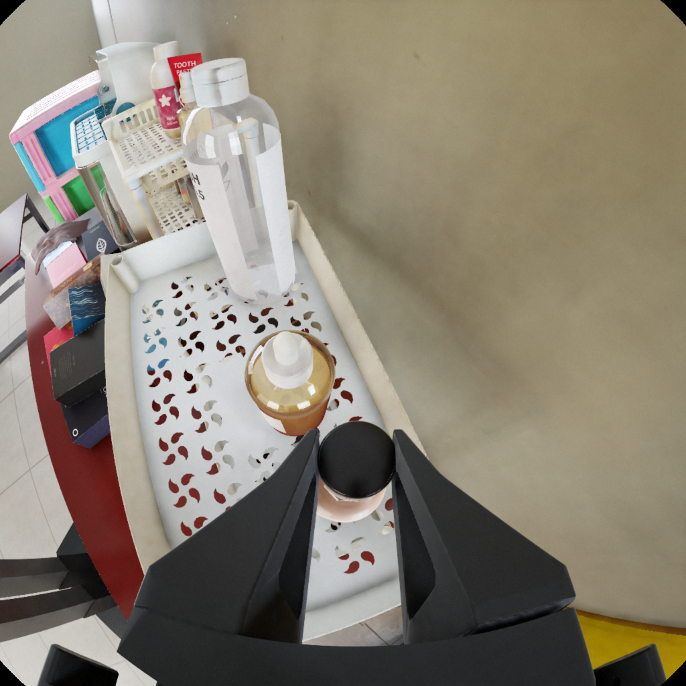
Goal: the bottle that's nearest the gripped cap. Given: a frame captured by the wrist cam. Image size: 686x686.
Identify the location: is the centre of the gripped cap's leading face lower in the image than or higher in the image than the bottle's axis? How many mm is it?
Higher, 3.0 mm
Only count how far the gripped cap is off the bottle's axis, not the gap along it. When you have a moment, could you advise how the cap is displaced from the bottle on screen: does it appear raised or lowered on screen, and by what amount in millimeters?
Raised, 3.0 mm
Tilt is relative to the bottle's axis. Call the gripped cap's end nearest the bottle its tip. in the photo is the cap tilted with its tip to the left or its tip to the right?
right
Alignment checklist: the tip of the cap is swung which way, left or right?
right
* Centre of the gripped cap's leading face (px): [353, 467]
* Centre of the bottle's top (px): [350, 476]
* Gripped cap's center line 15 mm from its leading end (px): [354, 461]
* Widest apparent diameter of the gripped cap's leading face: 70 px
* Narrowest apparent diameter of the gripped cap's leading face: 67 px
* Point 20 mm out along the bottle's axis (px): [356, 471]
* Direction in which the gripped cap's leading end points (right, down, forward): [0.02, 0.49, 0.87]
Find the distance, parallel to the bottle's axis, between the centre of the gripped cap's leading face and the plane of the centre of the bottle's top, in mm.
Unclear from nearly end-on: about 2 to 17 mm. A look from the side would settle it.
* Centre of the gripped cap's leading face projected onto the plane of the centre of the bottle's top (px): [352, 468]
